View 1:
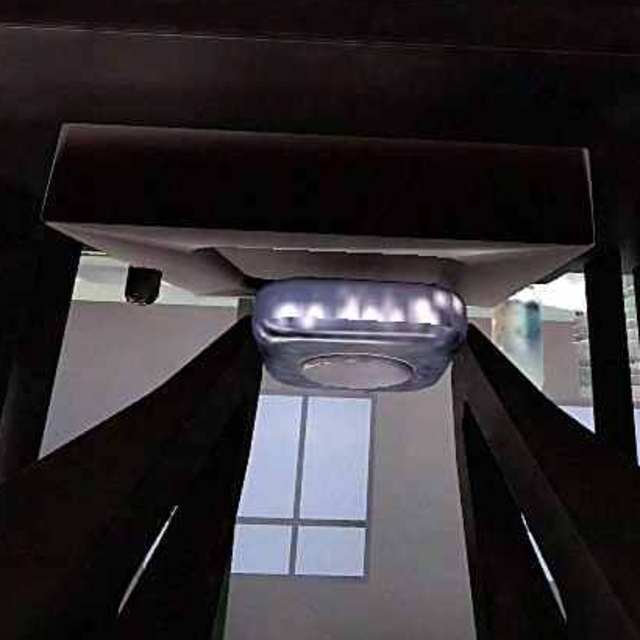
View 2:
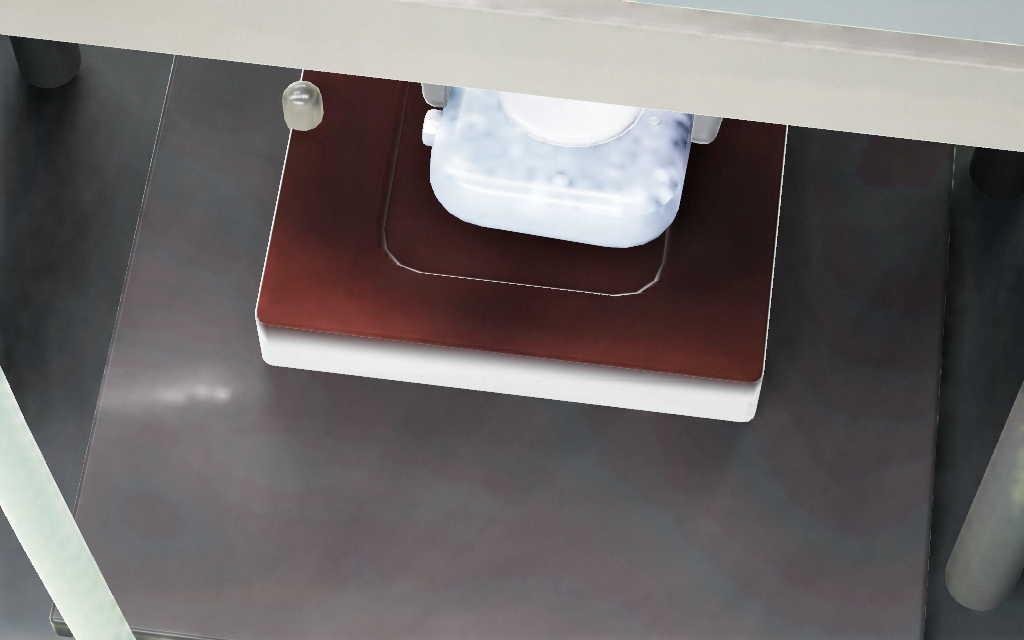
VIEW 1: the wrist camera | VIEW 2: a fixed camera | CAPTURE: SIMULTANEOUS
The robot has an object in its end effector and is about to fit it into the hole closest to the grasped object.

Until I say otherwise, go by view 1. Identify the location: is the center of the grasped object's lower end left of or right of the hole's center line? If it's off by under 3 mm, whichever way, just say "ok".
Right
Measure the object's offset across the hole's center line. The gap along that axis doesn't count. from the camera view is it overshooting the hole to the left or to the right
to the right
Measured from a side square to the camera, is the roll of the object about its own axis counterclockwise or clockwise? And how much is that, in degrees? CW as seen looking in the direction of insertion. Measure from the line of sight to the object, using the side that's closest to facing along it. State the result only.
Clockwise, 2°
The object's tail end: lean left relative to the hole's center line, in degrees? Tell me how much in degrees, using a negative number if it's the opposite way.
0
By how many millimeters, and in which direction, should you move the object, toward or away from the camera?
2.9 mm toward the camera
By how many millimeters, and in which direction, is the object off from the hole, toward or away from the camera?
2.9 mm away from the camera
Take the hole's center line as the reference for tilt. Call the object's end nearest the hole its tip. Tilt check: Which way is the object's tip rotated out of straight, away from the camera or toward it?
The tip is rotated 14° away from the camera.
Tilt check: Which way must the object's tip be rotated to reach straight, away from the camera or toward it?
The tip must be rotated 14° toward the camera.
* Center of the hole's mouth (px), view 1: [335, 278]
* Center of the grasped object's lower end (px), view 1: [359, 319]
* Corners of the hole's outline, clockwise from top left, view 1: [177, 244], [473, 257], [438, 300], [244, 292]
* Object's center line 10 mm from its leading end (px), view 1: [356, 368]
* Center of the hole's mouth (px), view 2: [537, 143]
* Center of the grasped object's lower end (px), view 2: [567, 139]
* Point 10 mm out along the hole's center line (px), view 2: [538, 111]
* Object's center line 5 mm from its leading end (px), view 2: [569, 117]
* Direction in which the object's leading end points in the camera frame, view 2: [-0.05, 0.64, 0.76]
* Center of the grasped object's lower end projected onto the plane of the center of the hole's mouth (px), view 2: [566, 163]
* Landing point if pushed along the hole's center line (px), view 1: [361, 282]
